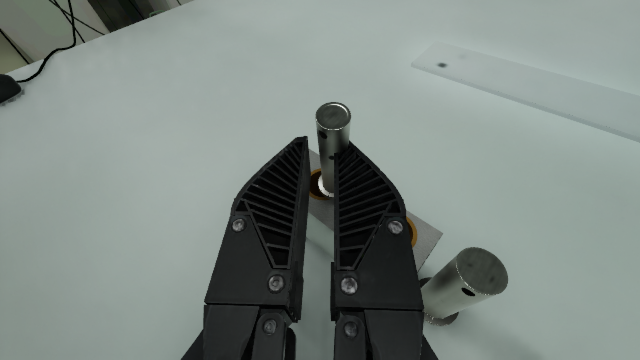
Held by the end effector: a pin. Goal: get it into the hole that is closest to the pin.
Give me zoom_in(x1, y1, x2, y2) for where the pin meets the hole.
zoom_in(270, 60, 440, 230)
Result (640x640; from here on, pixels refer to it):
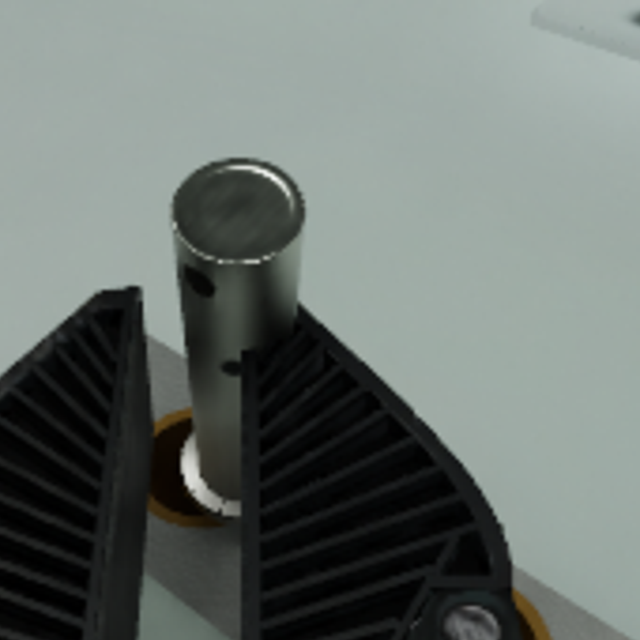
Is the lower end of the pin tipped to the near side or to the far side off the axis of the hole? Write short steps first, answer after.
If it were straight, the pin would be seen about 35° from end-on
It's seen about 24° from end-on
Its back end leans 35 - 24 = 11° to the near side, so its lower end points to the far side
Answer: far side
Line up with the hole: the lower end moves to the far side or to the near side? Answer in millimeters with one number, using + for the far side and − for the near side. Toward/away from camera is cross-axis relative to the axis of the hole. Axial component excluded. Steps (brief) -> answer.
Lower end at (240, 469), hole at (202, 464)
Gap along the axis ≈ 3.6 mm
Pushed straight in, it lands at (241, 482)
Its miss has a component of 19.6 px to the near side
Scale that way ≈ 4.97 px/mm
Offset = 19.6 / 4.97 = 3.9 mm
Answer: 3.9
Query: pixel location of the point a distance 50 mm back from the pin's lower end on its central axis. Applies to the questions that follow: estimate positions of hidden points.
(238, 289)
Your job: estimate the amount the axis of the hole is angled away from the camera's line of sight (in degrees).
36°
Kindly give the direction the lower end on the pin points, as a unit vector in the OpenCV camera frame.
[0.06, 0.42, 0.90]
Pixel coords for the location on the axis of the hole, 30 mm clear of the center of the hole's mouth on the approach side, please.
(192, 340)
